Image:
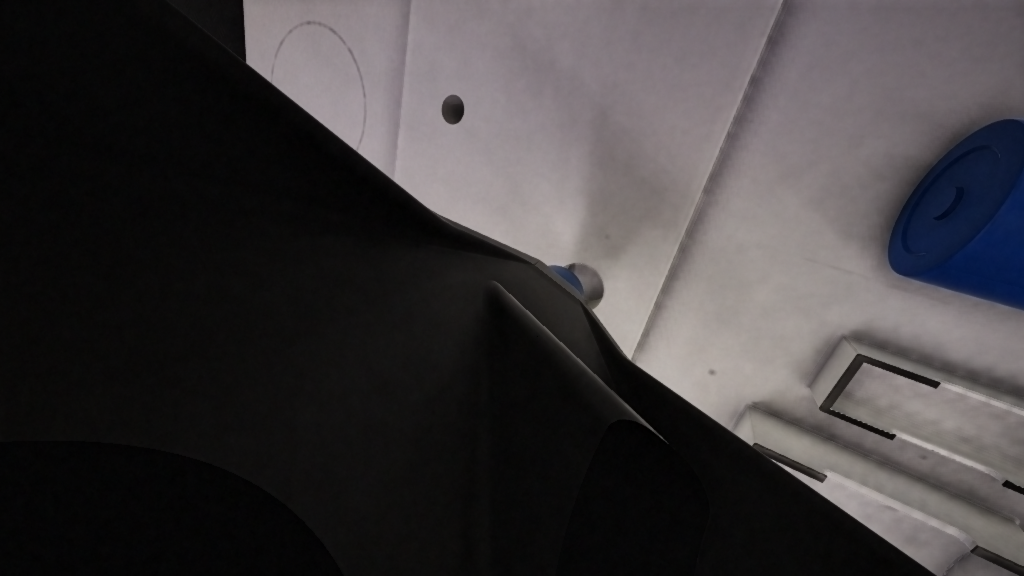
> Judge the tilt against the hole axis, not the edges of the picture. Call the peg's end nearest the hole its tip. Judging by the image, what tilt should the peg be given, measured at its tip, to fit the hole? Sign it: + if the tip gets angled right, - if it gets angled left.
6°
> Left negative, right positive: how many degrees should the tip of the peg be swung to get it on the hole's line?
6°
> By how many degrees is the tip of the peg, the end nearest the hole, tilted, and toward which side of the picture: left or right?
6° to the left
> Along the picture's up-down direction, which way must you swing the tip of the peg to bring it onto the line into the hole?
Upward
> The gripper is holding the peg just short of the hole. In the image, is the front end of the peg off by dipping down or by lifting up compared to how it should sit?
down
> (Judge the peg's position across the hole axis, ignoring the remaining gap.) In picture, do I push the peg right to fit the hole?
No
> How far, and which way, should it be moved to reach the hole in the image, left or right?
1 mm left
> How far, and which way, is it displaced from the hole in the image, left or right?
1 mm right
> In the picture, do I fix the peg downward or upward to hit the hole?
Fix it downward in the picture.
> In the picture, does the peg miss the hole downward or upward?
It misses upward in the picture.
